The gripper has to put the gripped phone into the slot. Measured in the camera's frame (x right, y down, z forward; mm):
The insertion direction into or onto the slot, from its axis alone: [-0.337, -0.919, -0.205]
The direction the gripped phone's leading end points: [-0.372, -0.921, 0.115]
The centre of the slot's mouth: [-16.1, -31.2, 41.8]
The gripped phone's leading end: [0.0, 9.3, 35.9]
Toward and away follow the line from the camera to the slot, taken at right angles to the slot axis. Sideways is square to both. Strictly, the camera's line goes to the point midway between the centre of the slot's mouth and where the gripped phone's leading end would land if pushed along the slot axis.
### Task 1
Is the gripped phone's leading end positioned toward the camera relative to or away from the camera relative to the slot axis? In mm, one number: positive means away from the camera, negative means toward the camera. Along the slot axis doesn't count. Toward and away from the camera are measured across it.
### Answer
-14.8
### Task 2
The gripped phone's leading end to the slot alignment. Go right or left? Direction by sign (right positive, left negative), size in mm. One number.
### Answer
0.2
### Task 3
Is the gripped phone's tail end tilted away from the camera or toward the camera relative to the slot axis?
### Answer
toward
